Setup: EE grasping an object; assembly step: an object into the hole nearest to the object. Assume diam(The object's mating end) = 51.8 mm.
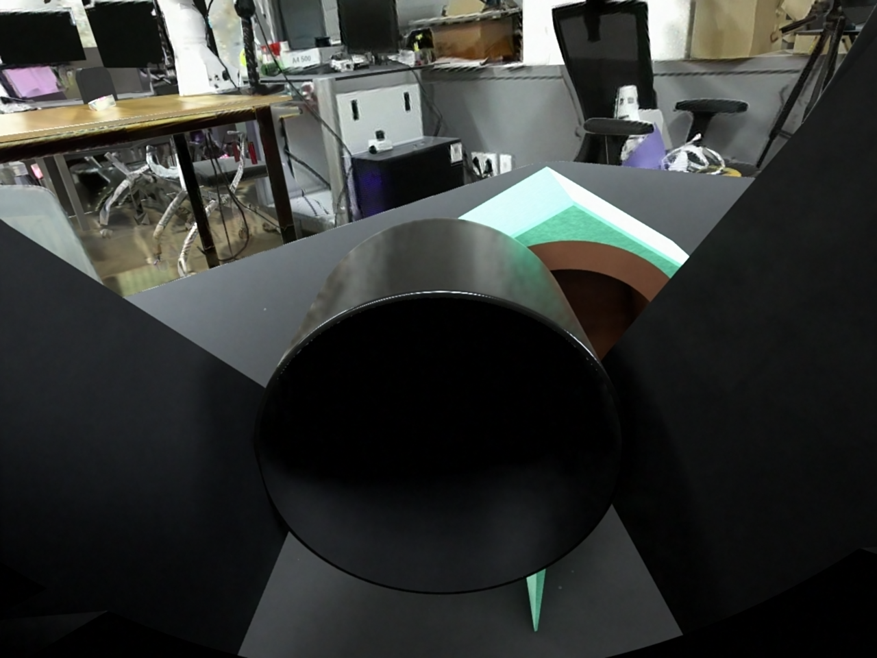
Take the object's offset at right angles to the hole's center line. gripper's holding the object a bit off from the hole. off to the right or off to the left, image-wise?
to the left
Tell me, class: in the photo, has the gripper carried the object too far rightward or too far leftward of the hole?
It has carried it too far leftward.
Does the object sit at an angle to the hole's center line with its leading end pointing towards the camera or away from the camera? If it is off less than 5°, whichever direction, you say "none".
none
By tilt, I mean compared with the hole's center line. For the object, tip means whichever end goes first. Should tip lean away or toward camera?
toward
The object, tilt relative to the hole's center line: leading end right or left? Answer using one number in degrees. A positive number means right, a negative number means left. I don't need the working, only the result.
-1
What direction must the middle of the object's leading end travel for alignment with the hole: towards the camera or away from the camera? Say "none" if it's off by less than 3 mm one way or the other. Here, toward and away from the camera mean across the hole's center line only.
away
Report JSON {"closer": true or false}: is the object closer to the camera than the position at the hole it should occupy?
{"closer": true}
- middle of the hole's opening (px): x=558, y=373
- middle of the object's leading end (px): x=441, y=312
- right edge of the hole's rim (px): x=671, y=353
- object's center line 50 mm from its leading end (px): x=440, y=449
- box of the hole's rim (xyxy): [447, 269, 670, 460]
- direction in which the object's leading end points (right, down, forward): [0.01, -0.43, 0.90]
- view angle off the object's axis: 24°
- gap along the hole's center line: 2.6 mm
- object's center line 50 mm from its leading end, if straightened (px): x=438, y=457
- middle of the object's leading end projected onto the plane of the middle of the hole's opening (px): x=441, y=307
